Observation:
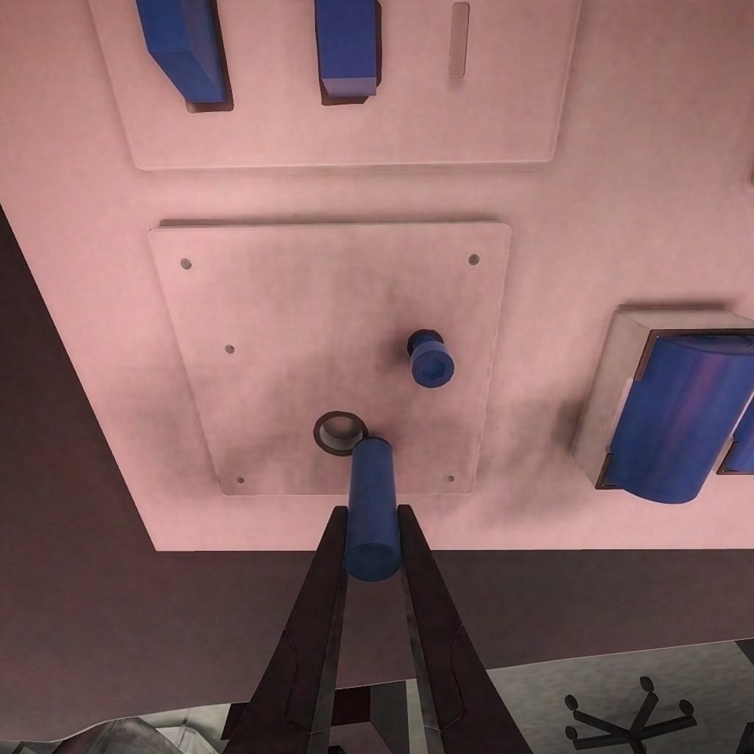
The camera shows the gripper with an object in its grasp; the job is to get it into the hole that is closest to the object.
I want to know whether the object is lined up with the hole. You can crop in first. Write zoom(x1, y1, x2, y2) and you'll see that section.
zoom(240, 360, 470, 590)
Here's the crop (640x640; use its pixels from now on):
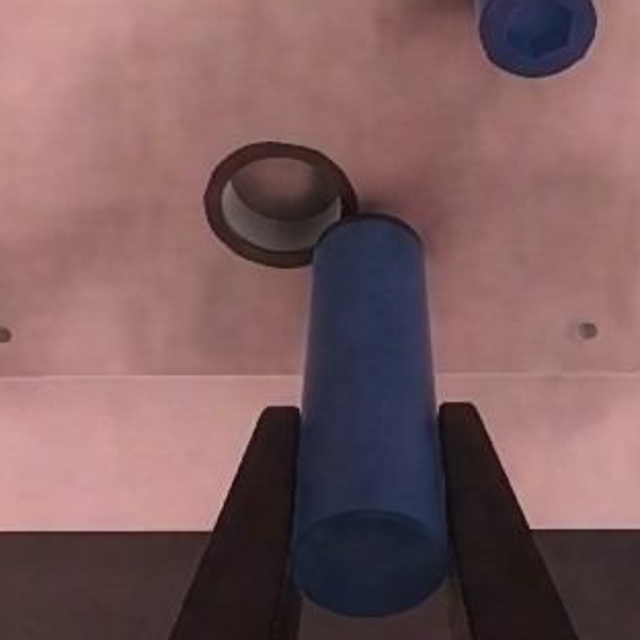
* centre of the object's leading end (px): [369, 256]
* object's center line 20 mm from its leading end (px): [368, 356]
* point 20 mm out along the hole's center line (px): [266, 304]
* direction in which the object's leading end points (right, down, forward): [-0.01, -0.44, 0.90]
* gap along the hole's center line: 2.5 mm
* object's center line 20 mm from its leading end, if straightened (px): [366, 358]

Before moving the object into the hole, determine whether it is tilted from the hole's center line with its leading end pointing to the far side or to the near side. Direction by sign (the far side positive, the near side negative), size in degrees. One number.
1

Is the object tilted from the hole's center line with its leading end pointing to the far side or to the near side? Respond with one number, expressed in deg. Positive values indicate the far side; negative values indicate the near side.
1

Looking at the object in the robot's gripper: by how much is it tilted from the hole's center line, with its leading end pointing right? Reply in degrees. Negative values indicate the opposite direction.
-1

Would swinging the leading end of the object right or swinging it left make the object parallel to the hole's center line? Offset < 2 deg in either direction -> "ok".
ok

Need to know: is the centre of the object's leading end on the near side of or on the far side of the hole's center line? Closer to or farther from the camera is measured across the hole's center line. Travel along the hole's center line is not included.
far side

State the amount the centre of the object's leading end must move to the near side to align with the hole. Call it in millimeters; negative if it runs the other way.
5.4
